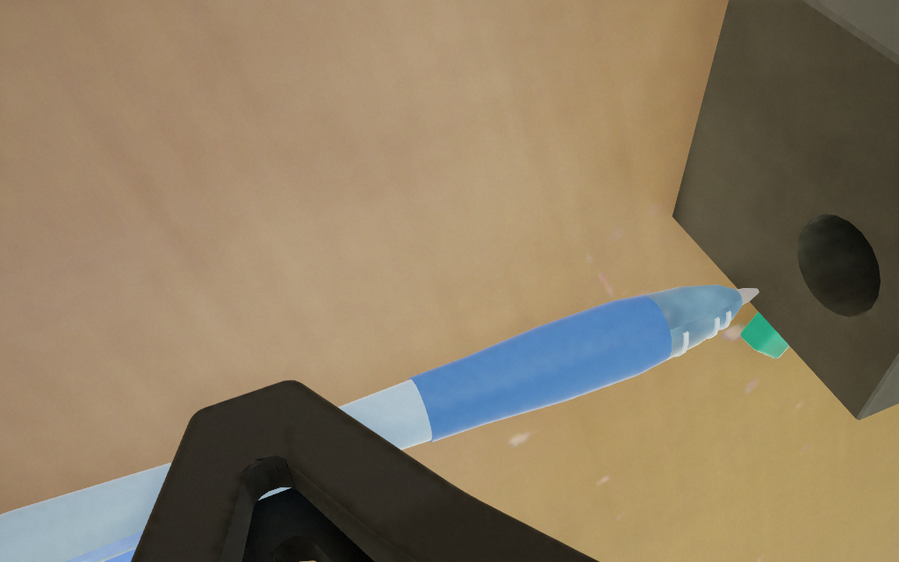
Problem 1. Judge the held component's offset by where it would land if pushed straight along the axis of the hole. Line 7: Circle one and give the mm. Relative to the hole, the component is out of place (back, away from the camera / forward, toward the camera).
Back, away from the camera, 8.0 mm

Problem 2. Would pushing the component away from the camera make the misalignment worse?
Yes

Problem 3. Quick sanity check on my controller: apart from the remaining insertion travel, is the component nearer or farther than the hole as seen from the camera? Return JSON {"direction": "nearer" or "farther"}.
{"direction": "farther"}
